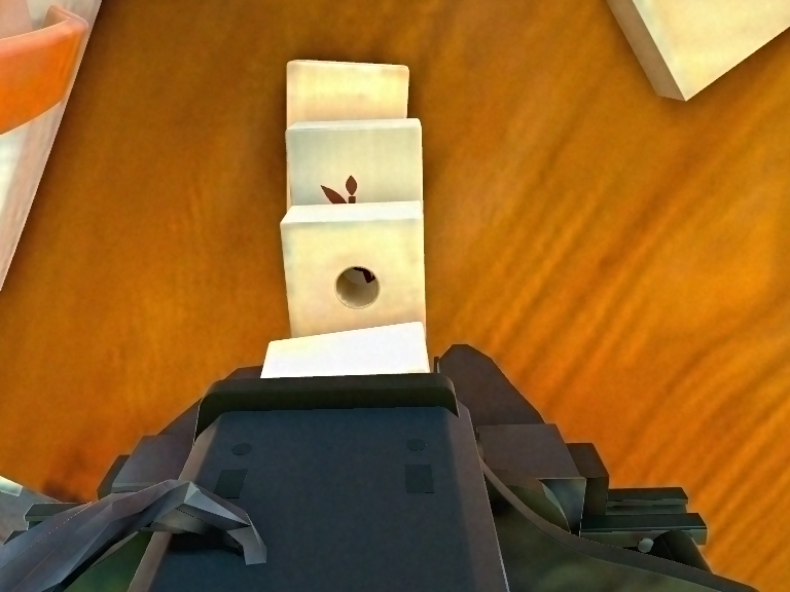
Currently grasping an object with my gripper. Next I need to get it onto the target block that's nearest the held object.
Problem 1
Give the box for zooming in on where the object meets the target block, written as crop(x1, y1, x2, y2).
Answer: crop(90, 90, 560, 560)
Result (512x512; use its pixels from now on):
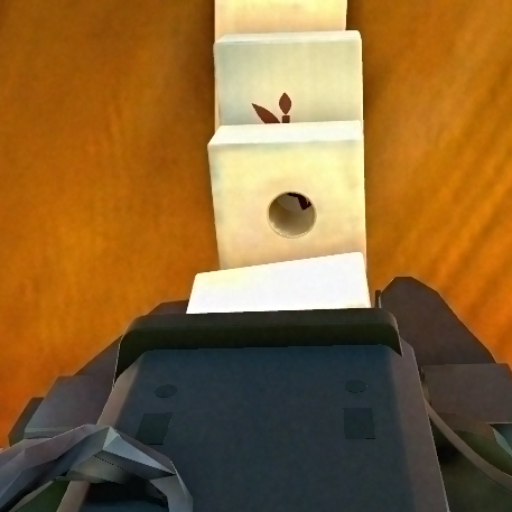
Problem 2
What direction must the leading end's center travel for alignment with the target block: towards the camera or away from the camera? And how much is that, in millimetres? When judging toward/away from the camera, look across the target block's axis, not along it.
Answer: towards, 17.6 mm
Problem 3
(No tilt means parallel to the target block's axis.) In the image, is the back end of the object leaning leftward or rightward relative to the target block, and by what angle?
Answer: Rightward, 3°
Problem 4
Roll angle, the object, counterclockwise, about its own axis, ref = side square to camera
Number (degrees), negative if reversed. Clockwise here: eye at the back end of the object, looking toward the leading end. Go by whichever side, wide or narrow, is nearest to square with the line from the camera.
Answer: 12
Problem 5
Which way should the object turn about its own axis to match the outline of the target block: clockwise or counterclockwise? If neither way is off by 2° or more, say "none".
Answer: clockwise
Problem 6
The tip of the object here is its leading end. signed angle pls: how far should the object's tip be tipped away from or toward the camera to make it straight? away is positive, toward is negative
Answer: +10°
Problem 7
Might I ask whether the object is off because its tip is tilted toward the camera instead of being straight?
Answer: Yes
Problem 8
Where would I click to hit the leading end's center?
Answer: (292, 326)
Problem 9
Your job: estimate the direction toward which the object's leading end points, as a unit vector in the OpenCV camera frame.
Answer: [-0.02, -0.50, 0.86]
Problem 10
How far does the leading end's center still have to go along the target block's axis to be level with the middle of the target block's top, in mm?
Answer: 14.7 mm
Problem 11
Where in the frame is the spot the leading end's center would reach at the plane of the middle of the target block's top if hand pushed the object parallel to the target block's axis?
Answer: (296, 292)
